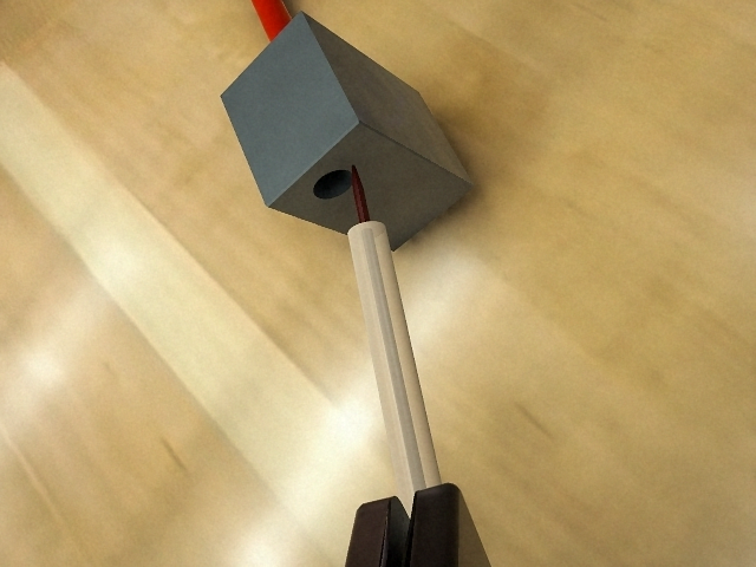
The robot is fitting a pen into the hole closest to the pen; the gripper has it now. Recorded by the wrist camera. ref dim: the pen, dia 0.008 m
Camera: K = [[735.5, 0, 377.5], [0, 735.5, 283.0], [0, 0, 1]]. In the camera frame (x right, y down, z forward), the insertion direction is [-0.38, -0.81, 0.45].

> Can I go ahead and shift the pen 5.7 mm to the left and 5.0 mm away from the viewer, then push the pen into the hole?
No. Tilt the pen's tail end 13° to the right and 3° toward the viewer, pivoting on its leading end. Then make that move, and guide it straight in.

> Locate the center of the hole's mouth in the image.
(333, 184)

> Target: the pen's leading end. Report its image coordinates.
(353, 165)

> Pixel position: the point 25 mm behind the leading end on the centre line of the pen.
(374, 269)

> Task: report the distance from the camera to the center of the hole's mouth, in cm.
16.5 cm

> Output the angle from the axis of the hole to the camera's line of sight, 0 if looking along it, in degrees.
55

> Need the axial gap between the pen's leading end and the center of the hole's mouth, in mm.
1.3

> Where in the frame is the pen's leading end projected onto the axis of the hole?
(335, 189)

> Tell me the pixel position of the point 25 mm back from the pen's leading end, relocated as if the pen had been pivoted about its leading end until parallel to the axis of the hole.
(399, 258)

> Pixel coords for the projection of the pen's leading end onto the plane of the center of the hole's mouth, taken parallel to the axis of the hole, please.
(351, 161)
